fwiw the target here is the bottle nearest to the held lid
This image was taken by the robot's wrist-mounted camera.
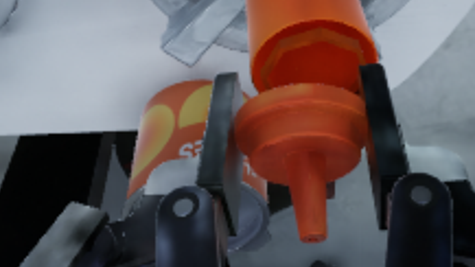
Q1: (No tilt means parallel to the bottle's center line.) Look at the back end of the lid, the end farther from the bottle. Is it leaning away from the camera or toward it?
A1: Away
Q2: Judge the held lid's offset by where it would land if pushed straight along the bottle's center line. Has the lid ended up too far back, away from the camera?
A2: Yes
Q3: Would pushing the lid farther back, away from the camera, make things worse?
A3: Yes
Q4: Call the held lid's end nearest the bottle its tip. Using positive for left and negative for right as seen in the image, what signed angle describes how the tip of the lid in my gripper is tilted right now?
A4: -4°
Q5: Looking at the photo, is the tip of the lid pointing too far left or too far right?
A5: It's pointing too far right.
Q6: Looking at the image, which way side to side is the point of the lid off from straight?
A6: Right
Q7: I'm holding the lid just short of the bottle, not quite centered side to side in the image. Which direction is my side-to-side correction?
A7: Rightward.
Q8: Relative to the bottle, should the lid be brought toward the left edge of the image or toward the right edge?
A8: It should be brought toward the right edge.
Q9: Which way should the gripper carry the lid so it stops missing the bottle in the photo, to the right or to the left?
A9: It should carry it to the right.
